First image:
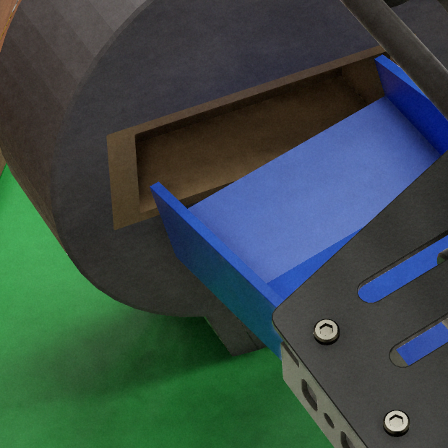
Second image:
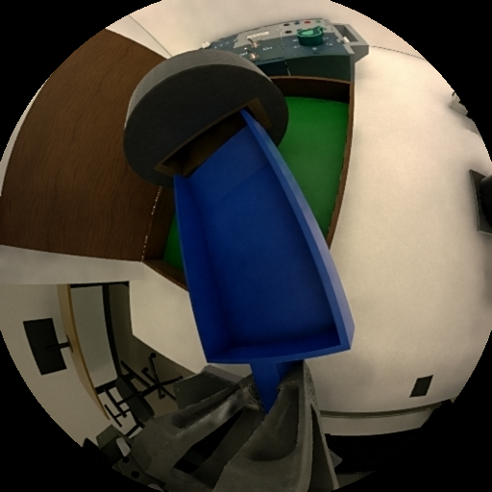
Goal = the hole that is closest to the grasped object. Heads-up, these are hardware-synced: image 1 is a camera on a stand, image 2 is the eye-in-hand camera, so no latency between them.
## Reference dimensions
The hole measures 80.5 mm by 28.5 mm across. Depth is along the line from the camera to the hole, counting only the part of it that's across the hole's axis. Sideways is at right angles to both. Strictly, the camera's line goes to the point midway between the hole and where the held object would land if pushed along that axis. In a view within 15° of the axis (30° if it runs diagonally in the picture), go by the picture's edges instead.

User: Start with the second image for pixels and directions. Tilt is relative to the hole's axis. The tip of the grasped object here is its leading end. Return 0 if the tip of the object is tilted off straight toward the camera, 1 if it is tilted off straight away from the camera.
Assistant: 1
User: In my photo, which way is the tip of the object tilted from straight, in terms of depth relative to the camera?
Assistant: Away from the camera
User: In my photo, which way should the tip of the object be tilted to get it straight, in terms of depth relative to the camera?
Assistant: Toward the camera
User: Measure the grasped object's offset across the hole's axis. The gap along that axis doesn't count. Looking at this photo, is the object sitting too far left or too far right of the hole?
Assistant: It's sitting too far right.
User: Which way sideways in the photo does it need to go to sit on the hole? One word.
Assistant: left
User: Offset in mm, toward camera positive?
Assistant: -3.4 mm
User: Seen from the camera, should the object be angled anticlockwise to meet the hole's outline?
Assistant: No
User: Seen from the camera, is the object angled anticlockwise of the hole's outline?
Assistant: Yes
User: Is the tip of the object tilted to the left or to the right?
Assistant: The tip is tilted to the right.
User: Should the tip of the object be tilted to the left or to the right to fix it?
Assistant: The tip should be tilted to the left.
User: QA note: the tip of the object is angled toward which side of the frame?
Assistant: Right
